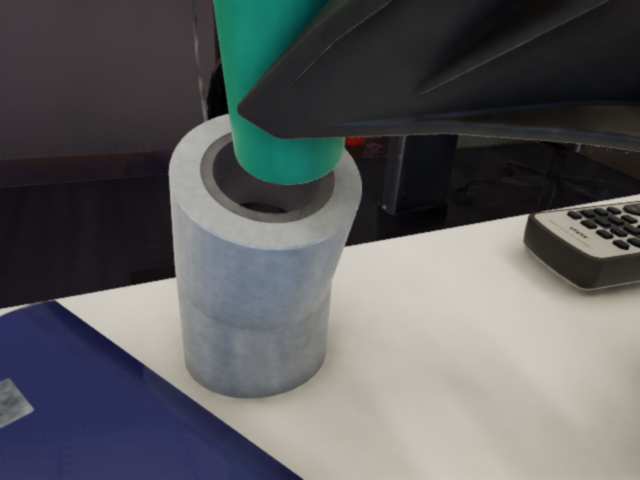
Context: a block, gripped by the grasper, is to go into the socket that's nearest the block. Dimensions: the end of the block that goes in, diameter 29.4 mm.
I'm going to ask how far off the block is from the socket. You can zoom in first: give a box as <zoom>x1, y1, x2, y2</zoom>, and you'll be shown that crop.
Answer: <zoom>130, 10, 420, 300</zoom>
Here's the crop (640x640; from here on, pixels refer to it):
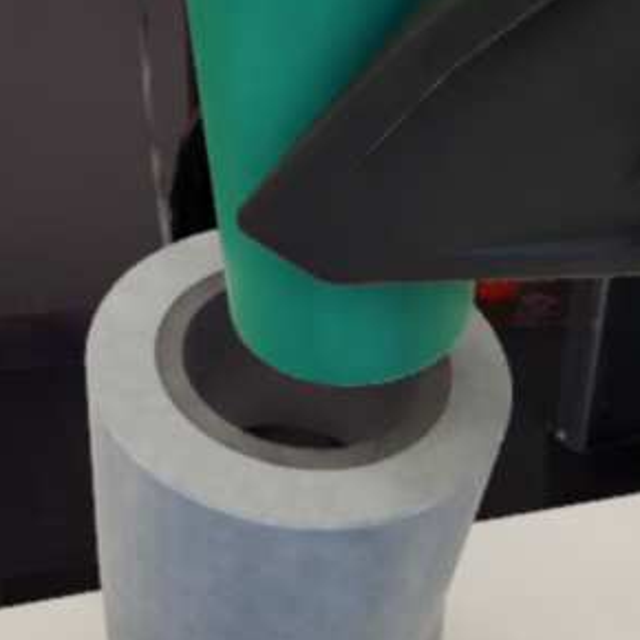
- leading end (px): (352, 304)
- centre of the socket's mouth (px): (306, 356)
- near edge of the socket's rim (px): (290, 447)
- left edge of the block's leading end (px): (232, 298)
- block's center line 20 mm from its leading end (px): (345, 161)
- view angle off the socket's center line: 46°
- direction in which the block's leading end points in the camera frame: [-0.01, 0.63, 0.78]
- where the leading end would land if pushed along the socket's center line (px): (342, 361)
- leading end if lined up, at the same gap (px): (314, 299)
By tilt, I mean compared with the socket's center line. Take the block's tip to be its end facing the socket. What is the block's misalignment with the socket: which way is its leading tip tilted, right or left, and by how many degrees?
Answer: Right, 10 degrees
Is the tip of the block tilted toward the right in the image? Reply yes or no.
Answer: yes
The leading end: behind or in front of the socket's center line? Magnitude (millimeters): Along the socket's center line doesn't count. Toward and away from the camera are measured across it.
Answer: 0.3 mm behind
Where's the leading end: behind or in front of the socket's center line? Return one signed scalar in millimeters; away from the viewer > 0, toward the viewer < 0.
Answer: 0.3
